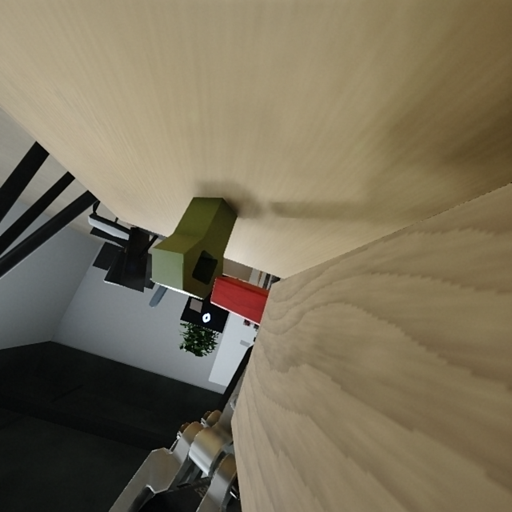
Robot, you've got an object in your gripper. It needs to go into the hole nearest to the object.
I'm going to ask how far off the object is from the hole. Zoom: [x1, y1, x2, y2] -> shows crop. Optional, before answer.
[170, 240, 280, 350]
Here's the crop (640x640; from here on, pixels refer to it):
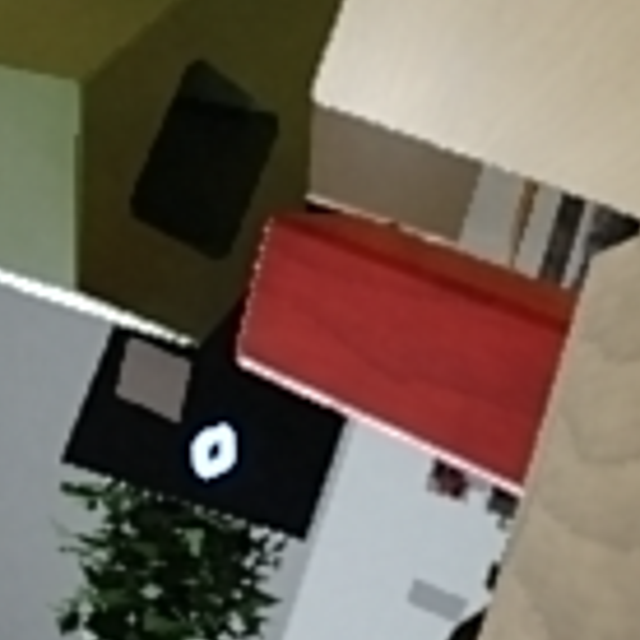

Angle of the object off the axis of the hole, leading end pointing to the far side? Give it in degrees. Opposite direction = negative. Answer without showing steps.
2

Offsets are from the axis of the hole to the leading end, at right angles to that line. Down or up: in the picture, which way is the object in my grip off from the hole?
down

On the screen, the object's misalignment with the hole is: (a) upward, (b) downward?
(b) downward

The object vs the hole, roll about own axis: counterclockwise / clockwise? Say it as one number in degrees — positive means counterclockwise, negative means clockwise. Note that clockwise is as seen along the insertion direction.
19

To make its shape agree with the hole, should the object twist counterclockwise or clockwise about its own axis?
clockwise

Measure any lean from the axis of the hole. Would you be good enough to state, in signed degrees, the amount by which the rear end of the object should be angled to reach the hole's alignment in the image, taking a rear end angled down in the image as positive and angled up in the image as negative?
-5°

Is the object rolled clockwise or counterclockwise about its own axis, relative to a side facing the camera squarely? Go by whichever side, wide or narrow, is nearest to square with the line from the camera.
counterclockwise

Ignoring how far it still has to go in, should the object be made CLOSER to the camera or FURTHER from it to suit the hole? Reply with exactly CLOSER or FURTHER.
CLOSER

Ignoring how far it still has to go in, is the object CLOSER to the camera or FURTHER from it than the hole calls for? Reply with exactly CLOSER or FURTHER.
FURTHER
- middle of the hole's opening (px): (209, 162)
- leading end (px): (294, 282)
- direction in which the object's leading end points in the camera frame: [-0.83, -0.23, 0.51]
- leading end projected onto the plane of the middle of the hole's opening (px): (219, 261)
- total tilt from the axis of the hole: 6°
